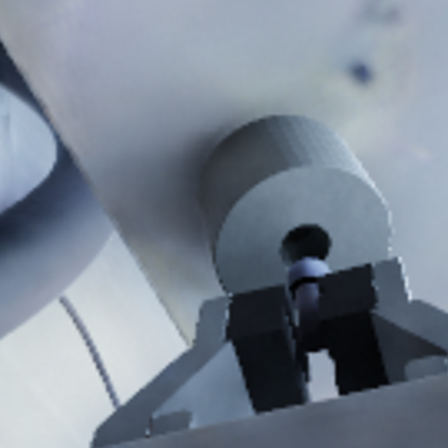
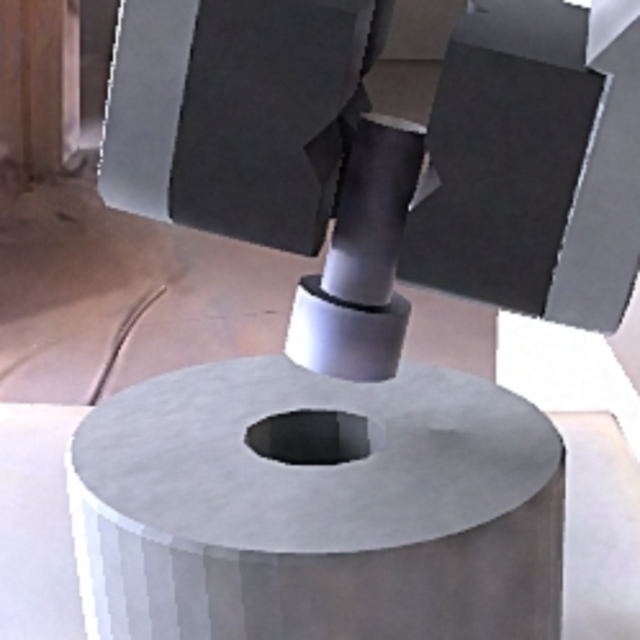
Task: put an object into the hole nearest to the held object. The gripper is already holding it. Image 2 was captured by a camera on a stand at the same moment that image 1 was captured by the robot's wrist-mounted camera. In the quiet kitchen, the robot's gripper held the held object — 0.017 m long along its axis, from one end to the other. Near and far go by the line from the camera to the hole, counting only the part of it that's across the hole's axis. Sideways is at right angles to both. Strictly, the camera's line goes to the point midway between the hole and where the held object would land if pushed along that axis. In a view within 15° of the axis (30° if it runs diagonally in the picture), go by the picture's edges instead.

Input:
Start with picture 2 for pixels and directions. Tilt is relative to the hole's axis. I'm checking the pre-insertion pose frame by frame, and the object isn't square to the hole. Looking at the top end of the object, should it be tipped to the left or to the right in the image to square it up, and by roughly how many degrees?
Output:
To the left, about 12.5°
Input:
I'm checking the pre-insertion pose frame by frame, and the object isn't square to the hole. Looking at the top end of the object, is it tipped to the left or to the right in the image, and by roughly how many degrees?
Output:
To the right, about 12.5°
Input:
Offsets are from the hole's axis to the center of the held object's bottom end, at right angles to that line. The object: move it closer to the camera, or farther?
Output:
Closer
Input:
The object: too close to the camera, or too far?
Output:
Too far
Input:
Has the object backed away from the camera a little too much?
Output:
Yes
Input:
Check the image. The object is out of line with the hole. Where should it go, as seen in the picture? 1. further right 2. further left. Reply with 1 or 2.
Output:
2
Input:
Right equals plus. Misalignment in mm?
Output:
1.9 mm
